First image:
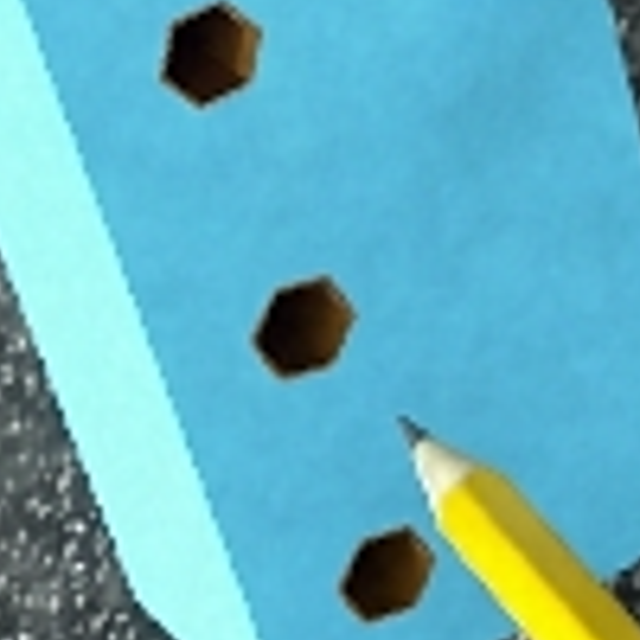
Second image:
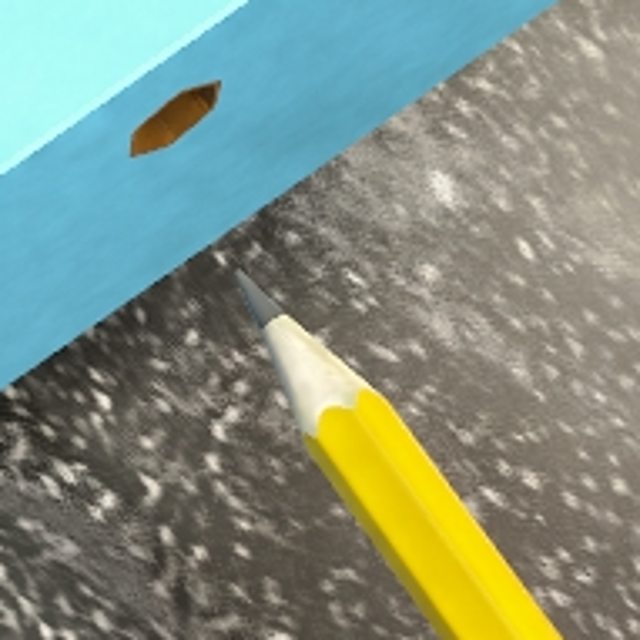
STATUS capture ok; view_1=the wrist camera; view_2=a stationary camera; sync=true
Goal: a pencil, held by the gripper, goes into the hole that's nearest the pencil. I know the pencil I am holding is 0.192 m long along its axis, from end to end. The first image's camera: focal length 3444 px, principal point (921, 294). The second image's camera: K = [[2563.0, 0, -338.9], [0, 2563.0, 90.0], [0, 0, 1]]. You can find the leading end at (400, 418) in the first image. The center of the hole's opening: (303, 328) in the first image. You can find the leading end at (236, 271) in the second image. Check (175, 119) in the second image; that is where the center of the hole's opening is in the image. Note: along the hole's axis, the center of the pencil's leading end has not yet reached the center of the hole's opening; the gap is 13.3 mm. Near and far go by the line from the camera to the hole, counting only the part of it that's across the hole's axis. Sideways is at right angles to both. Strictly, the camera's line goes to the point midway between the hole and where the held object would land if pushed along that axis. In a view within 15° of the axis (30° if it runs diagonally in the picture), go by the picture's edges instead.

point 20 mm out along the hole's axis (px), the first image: (419, 421)
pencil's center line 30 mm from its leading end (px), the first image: (561, 605)
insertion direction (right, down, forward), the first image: [-0.59, -0.37, 0.72]
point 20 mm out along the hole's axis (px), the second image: (323, 307)
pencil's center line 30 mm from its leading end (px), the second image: (457, 578)
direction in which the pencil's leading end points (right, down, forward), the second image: [-0.43, -0.73, 0.53]
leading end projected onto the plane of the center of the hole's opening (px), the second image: (140, 147)
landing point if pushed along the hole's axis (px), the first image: (324, 357)
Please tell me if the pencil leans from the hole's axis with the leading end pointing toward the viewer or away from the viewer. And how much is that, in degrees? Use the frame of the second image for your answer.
away, 6 deg
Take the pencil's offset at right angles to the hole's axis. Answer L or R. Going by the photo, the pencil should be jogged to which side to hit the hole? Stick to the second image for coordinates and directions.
R
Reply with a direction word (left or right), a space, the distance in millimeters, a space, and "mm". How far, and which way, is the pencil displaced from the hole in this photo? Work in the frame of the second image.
left 3.7 mm
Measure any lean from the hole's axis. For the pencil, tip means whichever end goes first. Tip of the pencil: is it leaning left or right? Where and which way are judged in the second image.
Right.
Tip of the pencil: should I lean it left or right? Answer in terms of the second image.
Left.
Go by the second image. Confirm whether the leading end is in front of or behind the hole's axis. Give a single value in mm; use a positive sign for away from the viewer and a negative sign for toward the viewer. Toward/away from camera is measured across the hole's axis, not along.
0.6
